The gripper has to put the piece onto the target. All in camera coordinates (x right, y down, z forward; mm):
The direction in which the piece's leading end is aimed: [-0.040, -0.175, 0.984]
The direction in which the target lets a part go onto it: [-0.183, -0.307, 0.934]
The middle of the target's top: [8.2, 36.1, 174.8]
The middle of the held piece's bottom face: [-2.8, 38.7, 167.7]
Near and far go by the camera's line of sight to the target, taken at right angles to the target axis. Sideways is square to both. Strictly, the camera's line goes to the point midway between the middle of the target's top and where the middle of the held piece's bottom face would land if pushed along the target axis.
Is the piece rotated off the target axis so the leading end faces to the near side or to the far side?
far side
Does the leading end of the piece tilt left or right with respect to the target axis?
right
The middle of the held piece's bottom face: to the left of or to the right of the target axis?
left
